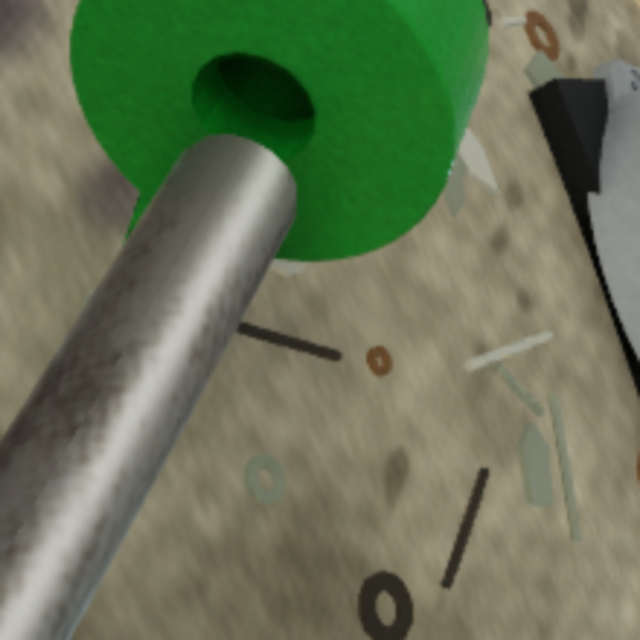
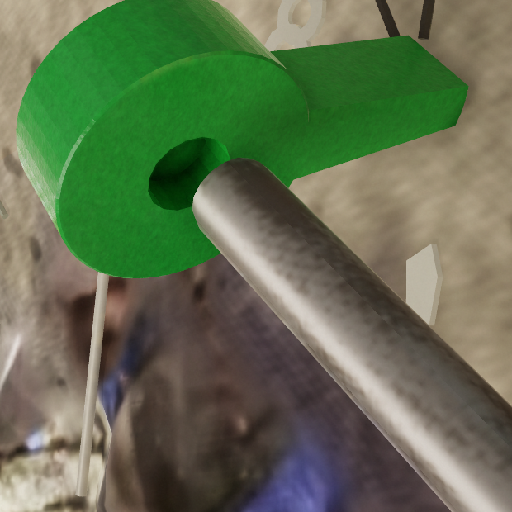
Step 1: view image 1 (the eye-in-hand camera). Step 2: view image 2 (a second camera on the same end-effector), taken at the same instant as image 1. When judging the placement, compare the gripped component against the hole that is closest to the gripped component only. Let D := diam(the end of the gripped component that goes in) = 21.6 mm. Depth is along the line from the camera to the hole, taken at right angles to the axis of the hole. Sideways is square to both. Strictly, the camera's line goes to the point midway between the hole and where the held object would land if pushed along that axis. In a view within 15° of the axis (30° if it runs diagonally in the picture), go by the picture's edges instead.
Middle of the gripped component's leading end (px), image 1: (242, 178)
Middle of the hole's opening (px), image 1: (252, 108)
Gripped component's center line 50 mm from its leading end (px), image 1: (107, 410)
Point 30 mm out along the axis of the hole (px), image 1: (186, 216)
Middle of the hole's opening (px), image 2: (189, 174)
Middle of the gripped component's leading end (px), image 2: (226, 191)
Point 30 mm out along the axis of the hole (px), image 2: (246, 251)
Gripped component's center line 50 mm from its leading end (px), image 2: (359, 329)
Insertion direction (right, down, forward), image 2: [-0.44, -0.61, 0.66]
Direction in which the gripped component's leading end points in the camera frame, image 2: [-0.53, -0.59, 0.61]
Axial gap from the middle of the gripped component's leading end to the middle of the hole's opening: 13.6 mm
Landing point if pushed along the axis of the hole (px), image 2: (201, 158)
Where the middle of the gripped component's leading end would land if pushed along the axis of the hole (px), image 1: (269, 132)
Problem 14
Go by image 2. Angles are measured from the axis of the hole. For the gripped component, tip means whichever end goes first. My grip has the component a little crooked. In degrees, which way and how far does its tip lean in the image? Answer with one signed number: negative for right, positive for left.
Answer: 4.9°
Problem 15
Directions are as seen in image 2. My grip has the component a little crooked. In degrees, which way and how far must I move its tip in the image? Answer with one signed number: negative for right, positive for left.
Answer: -4.9°
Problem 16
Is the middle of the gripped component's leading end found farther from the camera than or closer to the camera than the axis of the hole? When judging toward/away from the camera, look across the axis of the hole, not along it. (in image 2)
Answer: Closer
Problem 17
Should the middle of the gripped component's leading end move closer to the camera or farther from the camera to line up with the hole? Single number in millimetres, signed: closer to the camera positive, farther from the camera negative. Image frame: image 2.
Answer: -2.2
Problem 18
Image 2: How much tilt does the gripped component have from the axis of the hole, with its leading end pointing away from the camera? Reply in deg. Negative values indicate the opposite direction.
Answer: -3.3
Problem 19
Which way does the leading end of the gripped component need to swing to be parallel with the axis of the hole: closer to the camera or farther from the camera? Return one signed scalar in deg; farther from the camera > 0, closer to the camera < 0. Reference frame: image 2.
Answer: 3.3
